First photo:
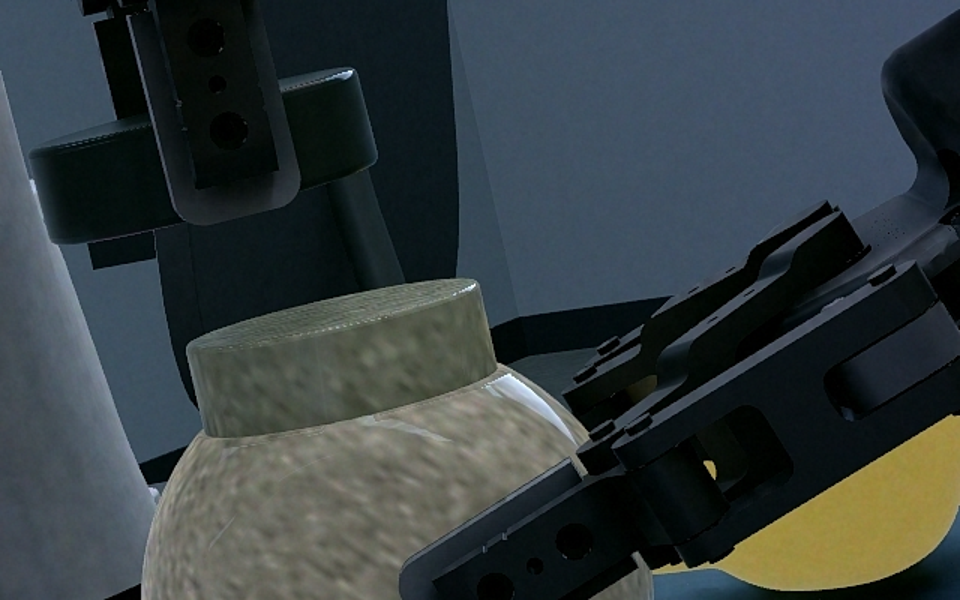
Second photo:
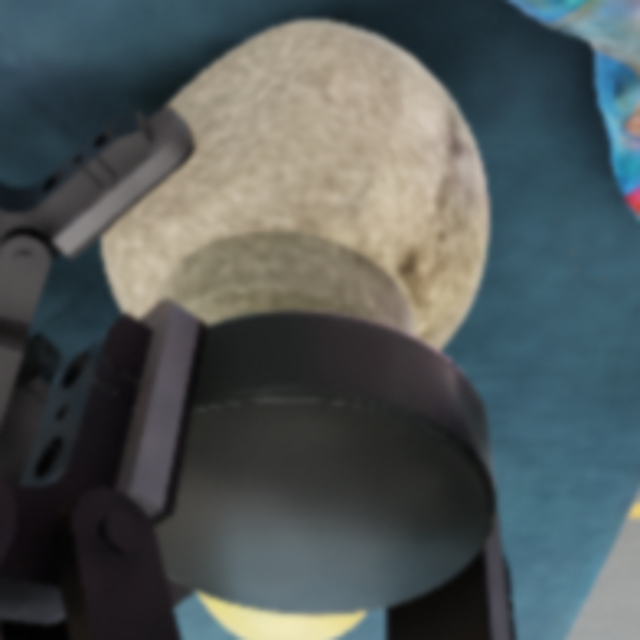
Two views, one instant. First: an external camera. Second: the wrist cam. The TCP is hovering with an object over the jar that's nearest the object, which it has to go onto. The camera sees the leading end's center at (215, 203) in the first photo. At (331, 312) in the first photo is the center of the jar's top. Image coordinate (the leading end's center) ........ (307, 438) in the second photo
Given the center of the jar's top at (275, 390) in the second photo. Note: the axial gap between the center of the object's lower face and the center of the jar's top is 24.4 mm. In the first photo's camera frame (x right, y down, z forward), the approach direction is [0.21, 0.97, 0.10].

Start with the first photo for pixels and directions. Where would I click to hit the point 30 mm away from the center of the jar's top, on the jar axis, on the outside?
(295, 151)
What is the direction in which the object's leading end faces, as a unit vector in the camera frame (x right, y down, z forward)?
[0.24, 0.96, 0.11]
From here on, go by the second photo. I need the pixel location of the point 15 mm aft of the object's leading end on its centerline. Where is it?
(302, 510)
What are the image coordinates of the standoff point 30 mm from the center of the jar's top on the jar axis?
(260, 514)
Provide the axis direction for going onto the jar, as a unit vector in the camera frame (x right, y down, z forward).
[0.05, -0.55, 0.83]
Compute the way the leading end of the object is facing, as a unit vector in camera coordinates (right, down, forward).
[0.03, -0.53, 0.85]
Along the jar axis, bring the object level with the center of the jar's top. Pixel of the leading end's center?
(316, 337)
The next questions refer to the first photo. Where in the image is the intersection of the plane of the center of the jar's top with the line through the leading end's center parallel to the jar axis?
(245, 335)
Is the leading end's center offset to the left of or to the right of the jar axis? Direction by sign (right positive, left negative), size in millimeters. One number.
-16.1
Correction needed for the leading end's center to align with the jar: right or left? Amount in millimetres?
right, 16.1 mm
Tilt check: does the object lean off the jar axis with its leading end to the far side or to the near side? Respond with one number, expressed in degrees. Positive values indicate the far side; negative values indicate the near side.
0
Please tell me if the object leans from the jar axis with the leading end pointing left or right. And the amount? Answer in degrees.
right, 2 degrees
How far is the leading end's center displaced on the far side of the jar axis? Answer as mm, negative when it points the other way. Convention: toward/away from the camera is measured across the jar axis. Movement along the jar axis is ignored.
-6.8
